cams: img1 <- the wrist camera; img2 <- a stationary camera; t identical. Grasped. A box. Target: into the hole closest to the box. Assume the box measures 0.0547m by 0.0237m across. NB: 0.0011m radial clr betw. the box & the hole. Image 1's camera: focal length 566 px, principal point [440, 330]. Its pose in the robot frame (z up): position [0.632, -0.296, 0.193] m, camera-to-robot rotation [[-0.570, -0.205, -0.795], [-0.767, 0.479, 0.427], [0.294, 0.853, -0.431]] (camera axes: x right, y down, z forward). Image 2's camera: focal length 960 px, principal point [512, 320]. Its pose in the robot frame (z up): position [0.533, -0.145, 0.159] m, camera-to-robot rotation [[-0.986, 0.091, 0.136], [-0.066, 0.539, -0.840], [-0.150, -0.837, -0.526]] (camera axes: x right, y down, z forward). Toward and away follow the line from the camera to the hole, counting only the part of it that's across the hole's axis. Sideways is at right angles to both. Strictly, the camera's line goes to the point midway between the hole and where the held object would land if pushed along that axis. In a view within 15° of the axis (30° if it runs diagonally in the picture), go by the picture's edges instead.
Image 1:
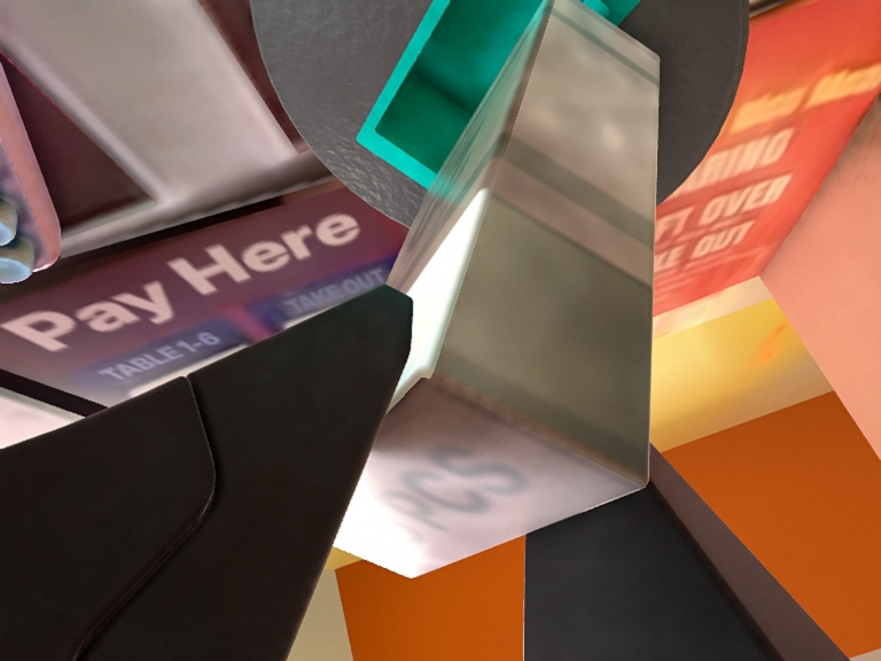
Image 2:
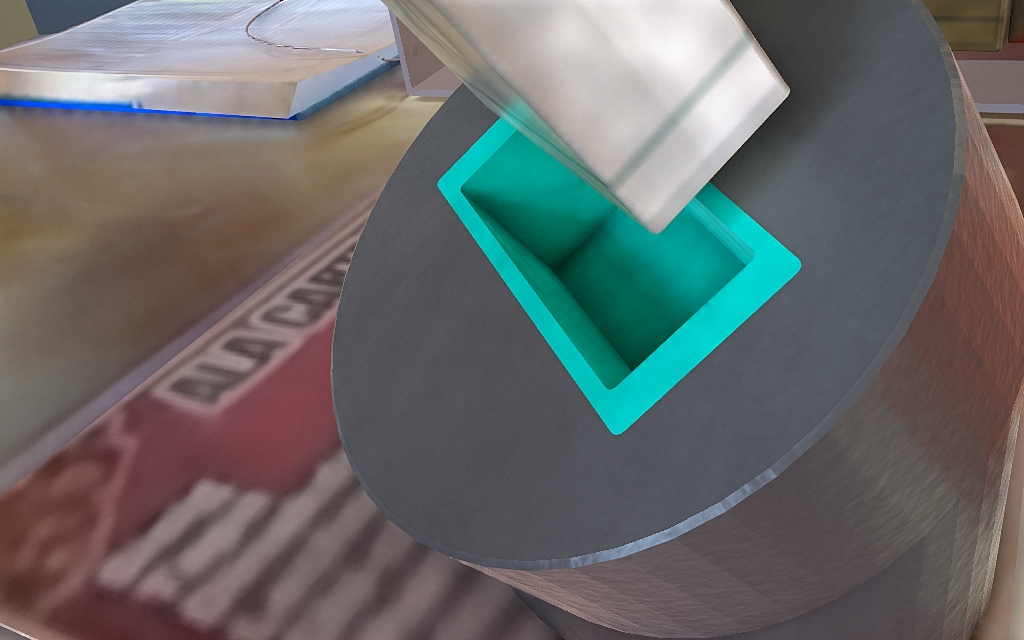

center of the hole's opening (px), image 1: [474, 79]
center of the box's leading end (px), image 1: [525, 136]
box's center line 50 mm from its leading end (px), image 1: [475, 303]
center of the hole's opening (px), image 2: [584, 216]
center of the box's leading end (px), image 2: [614, 99]
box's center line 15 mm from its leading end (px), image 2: [552, 28]
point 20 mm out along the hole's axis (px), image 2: [505, 138]
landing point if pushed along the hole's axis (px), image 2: [647, 138]
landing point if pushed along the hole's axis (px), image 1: [534, 111]

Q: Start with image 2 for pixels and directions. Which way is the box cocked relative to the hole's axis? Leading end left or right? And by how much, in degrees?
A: 0°

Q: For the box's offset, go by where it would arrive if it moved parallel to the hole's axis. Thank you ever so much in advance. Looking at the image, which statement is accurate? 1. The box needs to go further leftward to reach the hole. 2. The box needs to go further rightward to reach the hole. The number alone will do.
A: 1

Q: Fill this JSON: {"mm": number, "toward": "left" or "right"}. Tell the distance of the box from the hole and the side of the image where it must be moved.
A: {"mm": 14.6, "toward": "left"}

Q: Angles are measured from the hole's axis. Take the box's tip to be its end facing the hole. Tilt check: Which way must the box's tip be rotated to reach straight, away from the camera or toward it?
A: The tip must be rotated 4° away from the camera.

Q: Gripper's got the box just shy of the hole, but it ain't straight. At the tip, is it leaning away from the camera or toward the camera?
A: Toward

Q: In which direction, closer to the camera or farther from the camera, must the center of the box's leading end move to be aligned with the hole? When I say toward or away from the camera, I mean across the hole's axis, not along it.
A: closer

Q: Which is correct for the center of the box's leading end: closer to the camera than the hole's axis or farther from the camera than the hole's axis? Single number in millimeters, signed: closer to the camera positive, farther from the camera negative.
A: -3.1

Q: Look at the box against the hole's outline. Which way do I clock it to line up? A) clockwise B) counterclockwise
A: A

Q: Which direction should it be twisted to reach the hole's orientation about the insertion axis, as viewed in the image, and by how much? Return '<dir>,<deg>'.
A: clockwise,5
